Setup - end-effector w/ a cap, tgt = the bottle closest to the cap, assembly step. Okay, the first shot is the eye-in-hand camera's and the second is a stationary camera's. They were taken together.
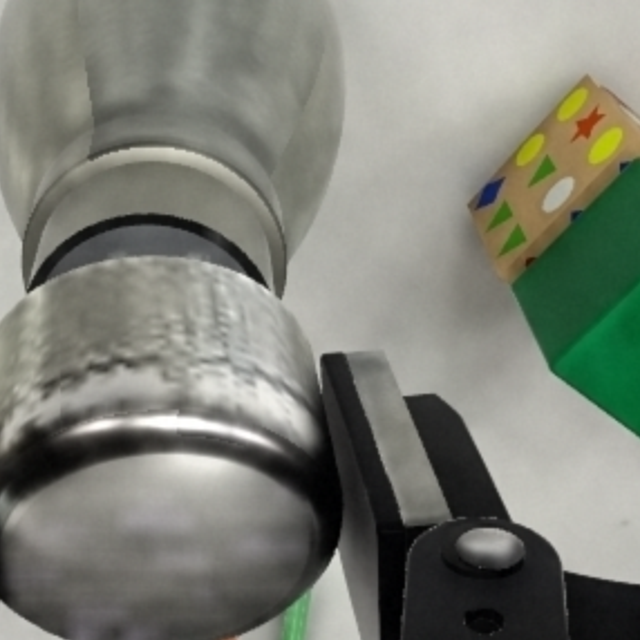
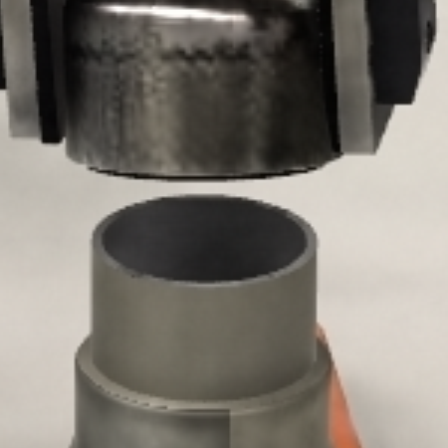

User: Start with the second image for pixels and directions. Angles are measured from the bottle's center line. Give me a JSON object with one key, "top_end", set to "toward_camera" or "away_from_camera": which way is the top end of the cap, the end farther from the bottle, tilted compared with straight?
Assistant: {"top_end": "away_from_camera"}
